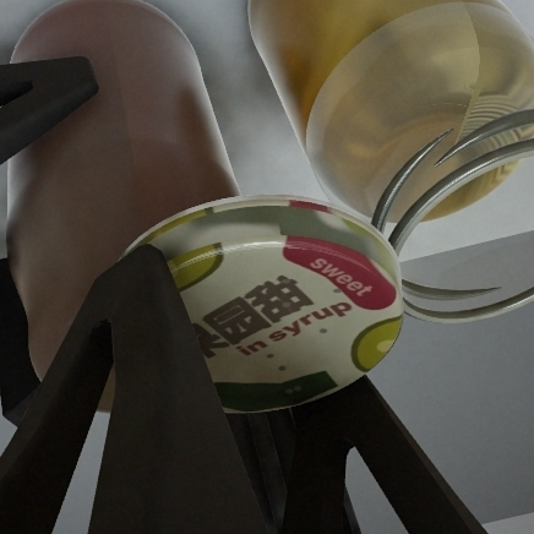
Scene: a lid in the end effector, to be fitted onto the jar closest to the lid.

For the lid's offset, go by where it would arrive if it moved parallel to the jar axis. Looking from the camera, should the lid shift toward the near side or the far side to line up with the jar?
Far side

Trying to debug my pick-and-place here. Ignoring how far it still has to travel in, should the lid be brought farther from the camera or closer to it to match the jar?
Farther

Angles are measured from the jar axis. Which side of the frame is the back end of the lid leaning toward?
Left

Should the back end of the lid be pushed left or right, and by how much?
Right, 7°

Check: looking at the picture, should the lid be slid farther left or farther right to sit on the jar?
Farther left

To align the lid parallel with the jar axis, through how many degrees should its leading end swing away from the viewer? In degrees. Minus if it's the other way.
0
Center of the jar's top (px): [149, 359]
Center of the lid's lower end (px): [252, 301]
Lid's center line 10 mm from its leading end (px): [257, 342]
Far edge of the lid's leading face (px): [261, 379]
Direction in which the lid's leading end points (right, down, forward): [-0.08, -0.76, 0.64]
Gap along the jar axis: 7.6 mm
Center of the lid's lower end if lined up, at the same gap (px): [154, 387]
